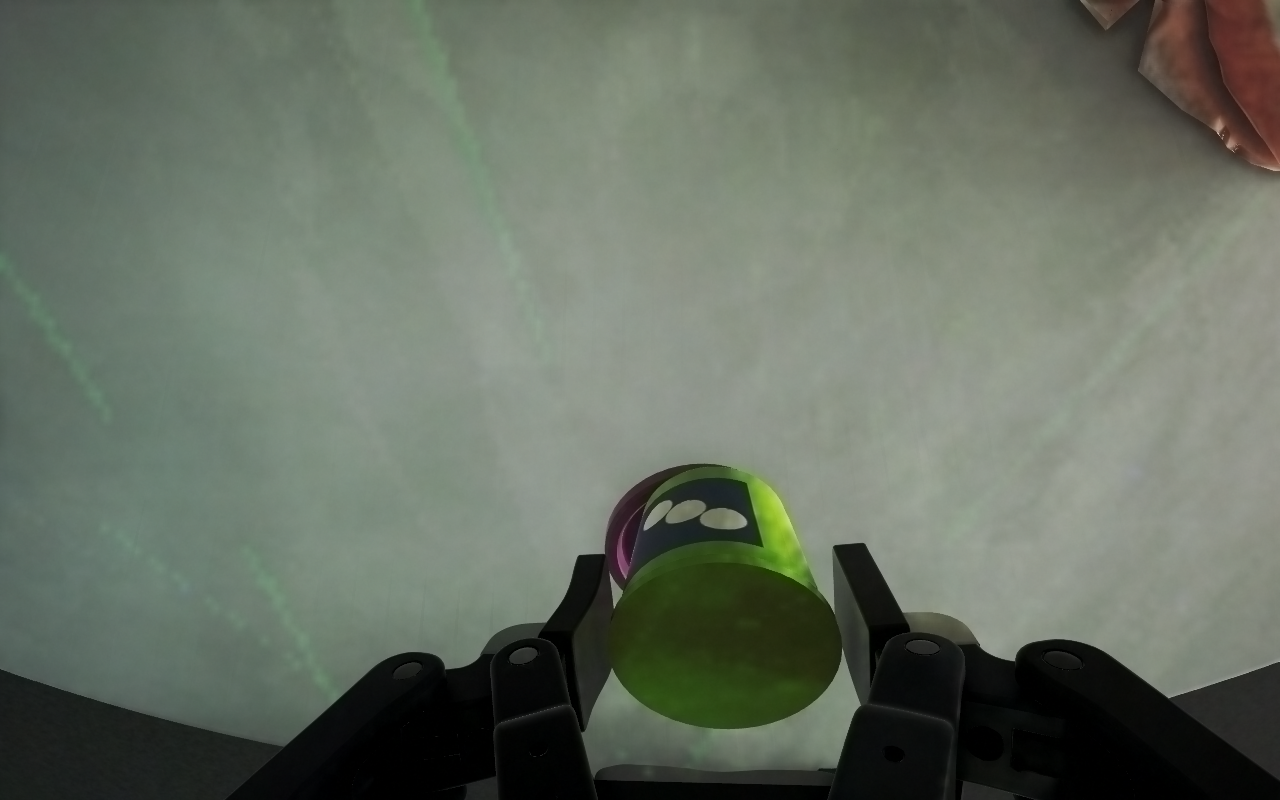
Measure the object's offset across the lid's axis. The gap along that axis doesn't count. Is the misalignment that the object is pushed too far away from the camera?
No

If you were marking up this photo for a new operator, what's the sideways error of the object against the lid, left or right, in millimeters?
Right, 5.5 mm

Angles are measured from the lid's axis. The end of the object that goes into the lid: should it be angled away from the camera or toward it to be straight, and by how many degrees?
Toward the camera, 2.2°

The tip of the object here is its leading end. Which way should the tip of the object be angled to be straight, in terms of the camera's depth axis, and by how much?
Toward the camera, 2.2°

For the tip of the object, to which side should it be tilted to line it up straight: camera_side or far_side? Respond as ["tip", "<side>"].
["tip", "camera_side"]

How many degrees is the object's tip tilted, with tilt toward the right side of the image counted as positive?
4.9°

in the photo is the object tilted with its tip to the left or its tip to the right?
right
